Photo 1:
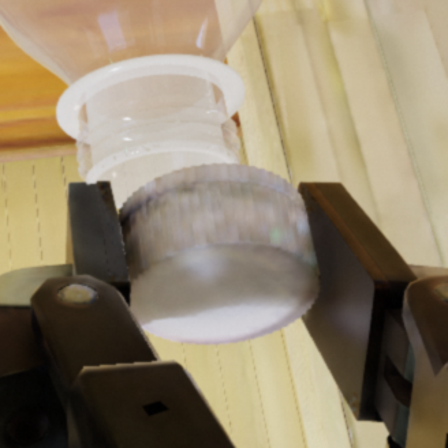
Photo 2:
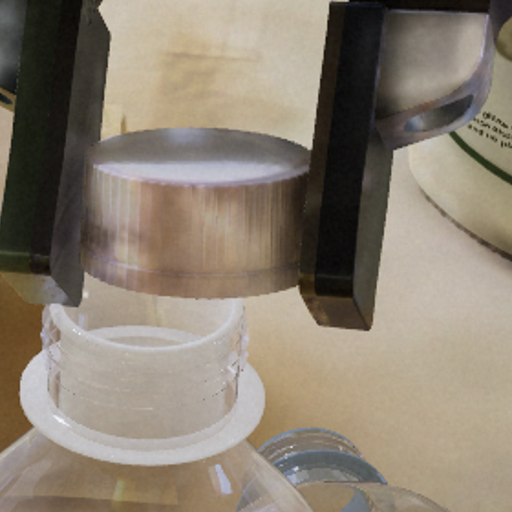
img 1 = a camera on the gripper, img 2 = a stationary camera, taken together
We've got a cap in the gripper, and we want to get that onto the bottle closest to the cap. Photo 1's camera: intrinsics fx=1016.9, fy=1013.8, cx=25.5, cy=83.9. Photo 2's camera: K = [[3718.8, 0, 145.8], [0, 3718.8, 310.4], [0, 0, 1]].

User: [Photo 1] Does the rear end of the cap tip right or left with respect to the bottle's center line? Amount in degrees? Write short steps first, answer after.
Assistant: Leading end at (208, 219)
10 mm back along its center line: (217, 272)
If it were straight, that would be at (219, 279)
The difference has a component of 0.9 px left
At about 6.51 px/mm, that's 0.9 / 6.51 = 0.1 mm
Its rear end leans asin(0.1 / 10) = 1° that way, so its leading end points right
Final answer: left, 1°
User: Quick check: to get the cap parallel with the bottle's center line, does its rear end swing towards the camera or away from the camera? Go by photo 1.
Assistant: away
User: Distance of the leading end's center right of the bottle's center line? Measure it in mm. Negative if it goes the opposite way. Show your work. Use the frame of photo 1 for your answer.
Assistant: Leading end at (208, 219), bottle at (162, 181)
Gap along the axis ≈ 7.0 mm
Pushed straight on, it lands at (201, 180)
Its miss has a component of 39.0 px right
Scale that way ≈ 6.15 px/mm
Offset = 39.0 / 6.15 = 6.3 mm
Final answer: 6.3
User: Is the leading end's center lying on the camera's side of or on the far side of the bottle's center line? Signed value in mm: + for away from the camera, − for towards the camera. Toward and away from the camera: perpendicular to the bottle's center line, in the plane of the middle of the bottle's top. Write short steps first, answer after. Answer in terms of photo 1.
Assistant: Photo 1: leading end at (208, 219), bottle at (162, 181)
Photo 2: leading end at (198, 265), bottle at (146, 301)
Let g be the gap along the axis, d the offset away from photo 1's camera, and s the offset to the right in photo 1
s ≈ 6.3 mm
In photo 1 it looks 7.2 mm out along the axis: 0.92 g + 0.39 d - 0.01 s = 7.2
In photo 2 it looks 4.8 mm out along the axis: 0.85 g - 0.53 d + 0.01 s = 4.8
Solving: g = 7.0 mm, d = 2.2 mm
Final answer: 2.2
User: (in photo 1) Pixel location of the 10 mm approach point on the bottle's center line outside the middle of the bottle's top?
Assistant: (171, 238)
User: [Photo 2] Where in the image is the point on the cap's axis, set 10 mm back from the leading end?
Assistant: (200, 189)
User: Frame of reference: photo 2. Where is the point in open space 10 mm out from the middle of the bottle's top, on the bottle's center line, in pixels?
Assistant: (149, 234)
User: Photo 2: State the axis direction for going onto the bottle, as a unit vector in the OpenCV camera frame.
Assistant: [-0.04, 0.85, 0.53]
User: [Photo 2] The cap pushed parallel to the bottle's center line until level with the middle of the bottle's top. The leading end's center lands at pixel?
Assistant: (196, 311)
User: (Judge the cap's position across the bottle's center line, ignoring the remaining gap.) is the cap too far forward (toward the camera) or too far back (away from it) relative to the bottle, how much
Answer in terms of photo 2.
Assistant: too far forward, 2.0 mm
